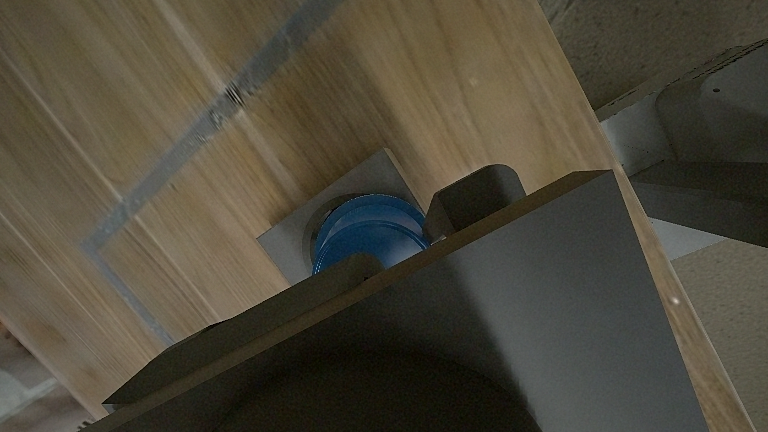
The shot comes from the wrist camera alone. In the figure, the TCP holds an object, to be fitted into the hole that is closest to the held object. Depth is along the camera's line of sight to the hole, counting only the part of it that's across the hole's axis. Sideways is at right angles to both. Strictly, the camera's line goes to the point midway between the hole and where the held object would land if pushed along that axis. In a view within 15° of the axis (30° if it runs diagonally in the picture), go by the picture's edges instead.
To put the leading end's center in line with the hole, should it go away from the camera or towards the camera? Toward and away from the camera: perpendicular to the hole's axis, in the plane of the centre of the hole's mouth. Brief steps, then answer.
Leading end at (376, 254), hole at (361, 256)
Gap along the axis ≈ 11.1 mm
Pushed straight in, it lands at (379, 248)
Its miss has a component of 16.5 px towards the camera
Scale that way ≈ 1.23 px/mm
Offset = 16.5 / 1.23 = 13.4 mm
Answer: away

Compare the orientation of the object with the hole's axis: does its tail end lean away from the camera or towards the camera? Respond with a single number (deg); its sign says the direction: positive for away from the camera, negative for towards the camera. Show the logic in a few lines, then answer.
Leading end at (376, 254)
10 mm back along its center line: (376, 259)
If it were straight, that would be at (373, 260)
The difference has a component of 2.6 px towards the camera
At about 1.41 px/mm, that's 2.6 / 1.41 = 1.8 mm
Its tail end leans asin(1.8 / 10) = 10° that way, so its leading end points away from the camera
Answer: -10

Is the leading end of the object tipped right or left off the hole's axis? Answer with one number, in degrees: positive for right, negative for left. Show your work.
Leading end at (376, 254)
10 mm back along its center line: (376, 259)
If it were straight, that would be at (373, 260)
The difference has a component of 1.8 px right
At about 1.56 px/mm, that's 1.8 / 1.56 = 1.2 mm
Its tail end leans asin(1.2 / 10) = 7° that way, so its leading end points left
Answer: -7

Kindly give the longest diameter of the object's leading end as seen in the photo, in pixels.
119

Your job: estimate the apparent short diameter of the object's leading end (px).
115

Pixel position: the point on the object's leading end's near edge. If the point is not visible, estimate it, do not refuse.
(405, 201)

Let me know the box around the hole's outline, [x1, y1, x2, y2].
[309, 202, 417, 305]

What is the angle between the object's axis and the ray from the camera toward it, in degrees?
18

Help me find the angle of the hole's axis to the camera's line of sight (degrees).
29

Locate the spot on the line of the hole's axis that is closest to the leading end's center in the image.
(357, 263)

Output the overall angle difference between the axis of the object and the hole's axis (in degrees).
12
